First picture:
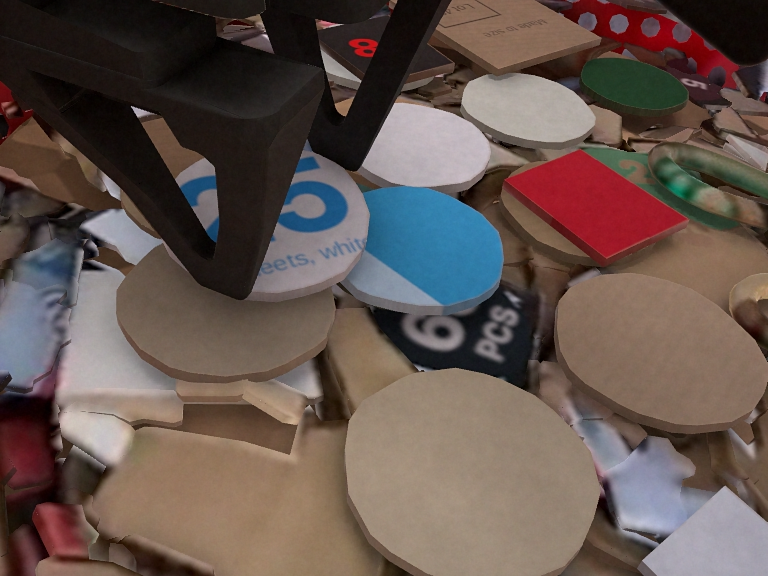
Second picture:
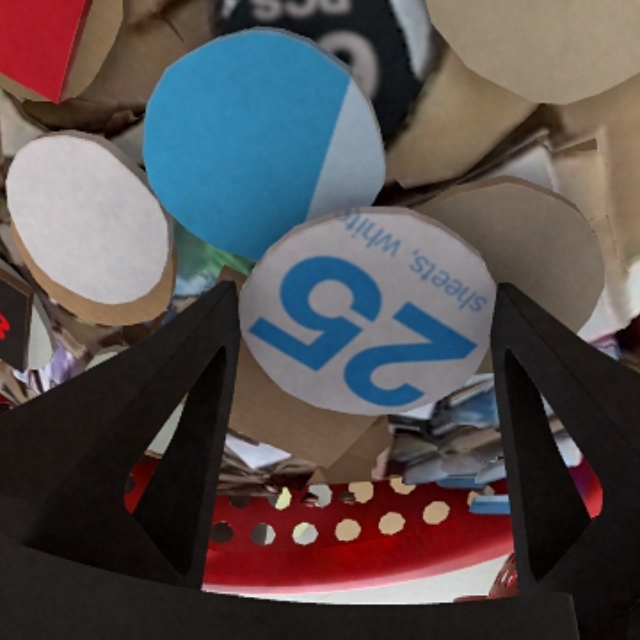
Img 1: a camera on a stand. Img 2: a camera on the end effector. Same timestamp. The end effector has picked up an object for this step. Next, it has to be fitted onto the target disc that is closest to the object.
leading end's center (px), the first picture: (269, 220)
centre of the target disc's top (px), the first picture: (229, 294)
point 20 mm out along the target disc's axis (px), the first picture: (227, 234)
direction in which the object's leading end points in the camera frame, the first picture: [-0.15, 0.64, 0.75]
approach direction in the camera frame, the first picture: [-0.11, 0.73, 0.67]
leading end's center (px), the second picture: (368, 318)
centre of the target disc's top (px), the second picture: (488, 294)
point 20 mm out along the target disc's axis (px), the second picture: (497, 355)
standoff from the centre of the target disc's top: 4.1 mm
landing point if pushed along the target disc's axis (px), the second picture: (369, 307)
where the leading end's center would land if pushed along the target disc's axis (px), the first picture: (268, 231)

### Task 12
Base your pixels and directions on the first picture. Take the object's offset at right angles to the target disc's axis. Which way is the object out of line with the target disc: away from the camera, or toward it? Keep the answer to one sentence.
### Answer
It is out of line away from the camera.

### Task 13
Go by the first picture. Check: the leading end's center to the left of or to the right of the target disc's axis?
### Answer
right

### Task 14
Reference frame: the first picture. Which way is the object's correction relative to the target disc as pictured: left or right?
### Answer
Left

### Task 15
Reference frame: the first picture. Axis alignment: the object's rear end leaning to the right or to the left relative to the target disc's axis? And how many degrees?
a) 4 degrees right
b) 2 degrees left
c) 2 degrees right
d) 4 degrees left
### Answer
c

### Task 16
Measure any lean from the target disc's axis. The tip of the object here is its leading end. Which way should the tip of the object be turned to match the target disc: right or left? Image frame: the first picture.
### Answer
Right

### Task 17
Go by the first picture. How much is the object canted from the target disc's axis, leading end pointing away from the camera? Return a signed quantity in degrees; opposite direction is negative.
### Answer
7

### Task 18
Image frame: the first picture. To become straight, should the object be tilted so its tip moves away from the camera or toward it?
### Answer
It should be tilted so its tip moves toward the camera.
